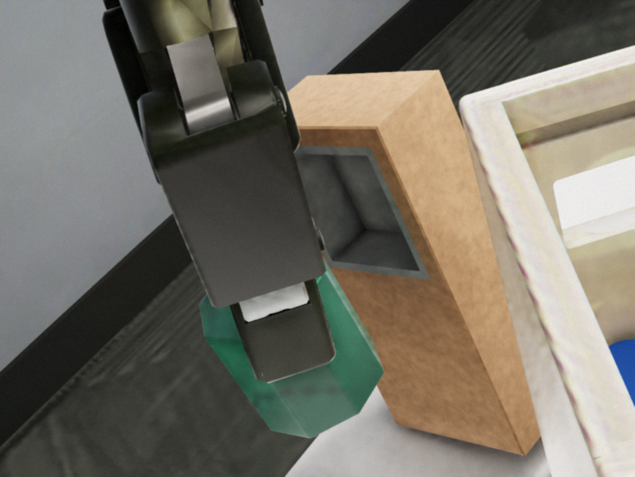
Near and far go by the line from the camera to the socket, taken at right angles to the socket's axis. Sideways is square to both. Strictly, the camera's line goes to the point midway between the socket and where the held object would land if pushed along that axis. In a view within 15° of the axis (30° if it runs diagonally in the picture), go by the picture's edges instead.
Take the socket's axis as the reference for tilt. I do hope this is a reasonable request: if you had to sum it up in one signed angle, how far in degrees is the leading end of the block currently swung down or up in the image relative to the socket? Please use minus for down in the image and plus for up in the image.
+9°
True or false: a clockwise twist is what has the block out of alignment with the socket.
True
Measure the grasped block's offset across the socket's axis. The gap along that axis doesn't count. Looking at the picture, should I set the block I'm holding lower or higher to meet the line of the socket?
higher
